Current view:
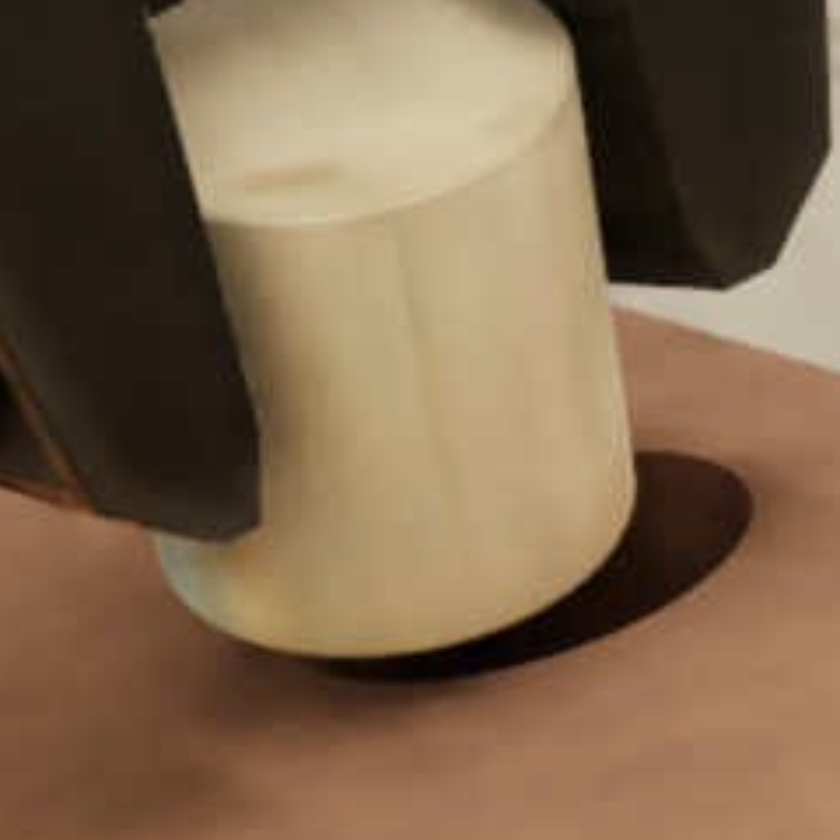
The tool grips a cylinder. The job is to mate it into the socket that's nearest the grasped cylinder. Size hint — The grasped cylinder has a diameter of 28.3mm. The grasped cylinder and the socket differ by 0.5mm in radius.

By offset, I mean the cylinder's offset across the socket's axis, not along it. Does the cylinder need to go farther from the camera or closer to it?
Farther from the camera, by 2 mm.
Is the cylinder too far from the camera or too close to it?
Too close to the camera, by 2 mm.
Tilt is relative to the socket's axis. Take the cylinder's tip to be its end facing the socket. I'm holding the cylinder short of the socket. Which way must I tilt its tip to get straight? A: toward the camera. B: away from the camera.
A
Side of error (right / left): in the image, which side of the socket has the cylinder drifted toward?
Left
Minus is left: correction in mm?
6 mm
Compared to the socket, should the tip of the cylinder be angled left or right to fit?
Right.
